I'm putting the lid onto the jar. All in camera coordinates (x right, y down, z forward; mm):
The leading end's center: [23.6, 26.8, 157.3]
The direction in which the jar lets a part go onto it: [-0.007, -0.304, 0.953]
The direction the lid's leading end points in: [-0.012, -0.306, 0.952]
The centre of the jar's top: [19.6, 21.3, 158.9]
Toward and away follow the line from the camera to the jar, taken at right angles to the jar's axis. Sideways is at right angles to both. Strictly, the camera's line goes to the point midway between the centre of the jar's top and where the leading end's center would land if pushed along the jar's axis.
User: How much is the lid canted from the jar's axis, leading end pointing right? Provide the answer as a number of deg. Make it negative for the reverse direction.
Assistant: 0
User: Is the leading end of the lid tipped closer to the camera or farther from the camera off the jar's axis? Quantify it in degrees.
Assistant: 0°
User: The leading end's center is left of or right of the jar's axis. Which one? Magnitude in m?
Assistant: 0.0024 m right
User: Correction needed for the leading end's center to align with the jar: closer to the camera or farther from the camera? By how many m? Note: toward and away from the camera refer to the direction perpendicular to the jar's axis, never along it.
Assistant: 0.0058 m closer
